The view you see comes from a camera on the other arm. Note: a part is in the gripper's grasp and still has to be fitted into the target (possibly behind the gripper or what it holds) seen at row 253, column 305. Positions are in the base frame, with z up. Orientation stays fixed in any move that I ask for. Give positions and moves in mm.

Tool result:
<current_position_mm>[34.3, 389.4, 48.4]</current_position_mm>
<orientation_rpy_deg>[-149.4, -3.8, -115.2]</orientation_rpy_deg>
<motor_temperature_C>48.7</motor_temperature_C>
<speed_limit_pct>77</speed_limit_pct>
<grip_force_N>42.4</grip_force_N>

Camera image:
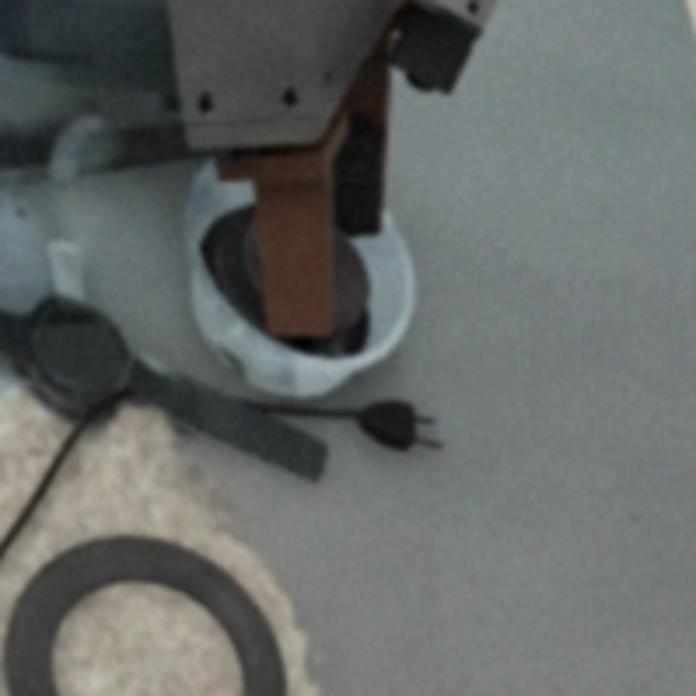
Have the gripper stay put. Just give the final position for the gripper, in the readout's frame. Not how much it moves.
[34.3, 389.4, 48.4]
